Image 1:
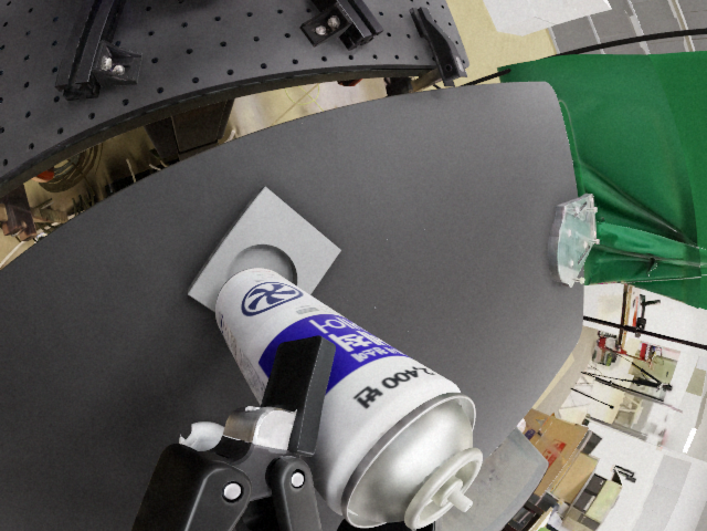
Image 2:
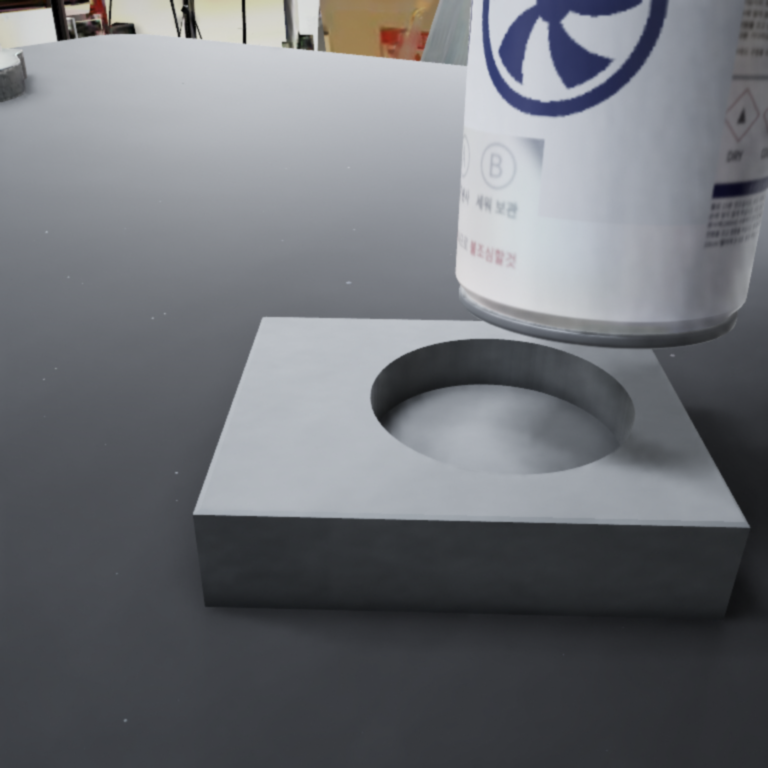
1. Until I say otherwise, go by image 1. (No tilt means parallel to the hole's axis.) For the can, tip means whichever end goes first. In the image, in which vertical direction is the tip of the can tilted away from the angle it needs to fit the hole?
Up
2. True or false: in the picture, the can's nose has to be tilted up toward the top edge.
False
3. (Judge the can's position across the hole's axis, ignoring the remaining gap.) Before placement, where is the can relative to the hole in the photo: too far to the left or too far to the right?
It's too far to the left.
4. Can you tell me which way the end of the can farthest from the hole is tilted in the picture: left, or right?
Right
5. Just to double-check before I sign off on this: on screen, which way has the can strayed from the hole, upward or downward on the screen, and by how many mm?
Downward, 12.7 mm
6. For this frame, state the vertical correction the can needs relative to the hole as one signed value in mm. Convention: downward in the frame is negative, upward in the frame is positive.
+12.7 mm
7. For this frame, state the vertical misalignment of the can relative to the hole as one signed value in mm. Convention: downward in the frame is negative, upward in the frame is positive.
-12.7 mm
